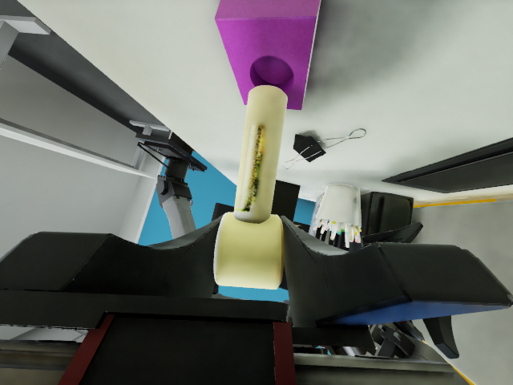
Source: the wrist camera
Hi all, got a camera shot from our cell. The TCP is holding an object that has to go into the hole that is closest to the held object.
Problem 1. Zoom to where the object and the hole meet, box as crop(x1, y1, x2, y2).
crop(140, 10, 370, 240)
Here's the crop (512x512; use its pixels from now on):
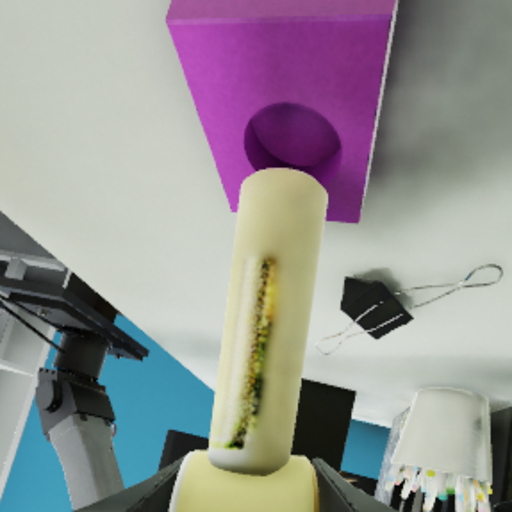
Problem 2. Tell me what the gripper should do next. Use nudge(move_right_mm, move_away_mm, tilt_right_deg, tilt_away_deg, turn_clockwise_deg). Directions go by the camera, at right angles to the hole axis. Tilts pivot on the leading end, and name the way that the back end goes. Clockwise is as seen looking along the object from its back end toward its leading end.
nudge(0.0, -2.7, -9, -12, 0)
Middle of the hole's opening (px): (291, 153)
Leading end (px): (283, 188)
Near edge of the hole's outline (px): (304, 104)
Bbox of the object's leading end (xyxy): [242, 164, 324, 208]
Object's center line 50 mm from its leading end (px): (270, 331)
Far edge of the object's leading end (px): (277, 207)
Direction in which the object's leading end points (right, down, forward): [0.09, -0.99, -0.10]
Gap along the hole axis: 12 mm
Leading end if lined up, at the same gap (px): (284, 183)
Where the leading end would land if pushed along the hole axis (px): (290, 159)
